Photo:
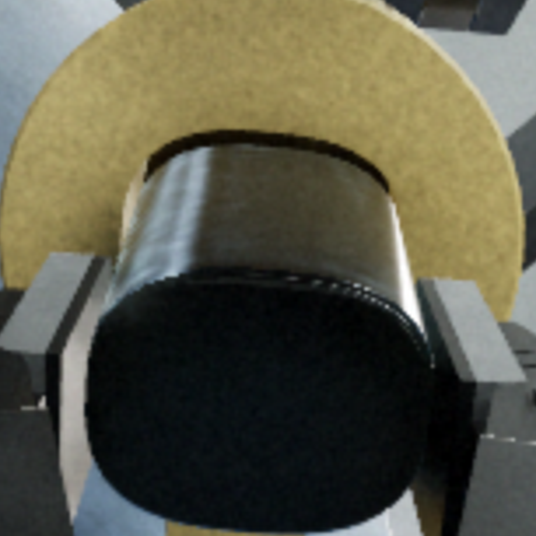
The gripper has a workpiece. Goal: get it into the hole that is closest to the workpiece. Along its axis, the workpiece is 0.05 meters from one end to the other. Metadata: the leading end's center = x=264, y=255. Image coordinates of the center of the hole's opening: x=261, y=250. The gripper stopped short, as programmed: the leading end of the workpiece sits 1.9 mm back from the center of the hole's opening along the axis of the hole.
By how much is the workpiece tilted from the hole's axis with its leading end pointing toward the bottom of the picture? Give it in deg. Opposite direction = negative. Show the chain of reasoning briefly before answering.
Leading end at x=264, y=255
30 mm back along its center line: x=261, y=339
If it were straight, that would be at x=259, y=316
The difference has a component of 23.3 px toward the bottom of the picture
At about 8.0 px/mm, that's 23.3 / 8.0 = 2.9 mm
Its back end leans asin(2.9 / 30) = 6° that way, so its leading end points toward the top of the picture
Answer: -6
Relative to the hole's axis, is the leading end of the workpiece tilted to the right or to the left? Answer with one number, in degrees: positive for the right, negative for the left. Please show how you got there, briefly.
Leading end at x=264, y=255
30 mm back along its center line: x=261, y=339
If it were straight, that would be at x=259, y=316
The difference has a component of 2.3 px to the right
At about 8.38 px/mm, that's 2.3 / 8.38 = 0.3 mm
Its back end leans asin(0.3 / 30) = 1° that way, so its leading end points to the left
Answer: -1
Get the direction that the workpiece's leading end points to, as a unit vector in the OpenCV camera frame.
[-0.03, -0.40, 0.92]
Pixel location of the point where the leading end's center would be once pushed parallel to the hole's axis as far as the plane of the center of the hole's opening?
x=264, y=252
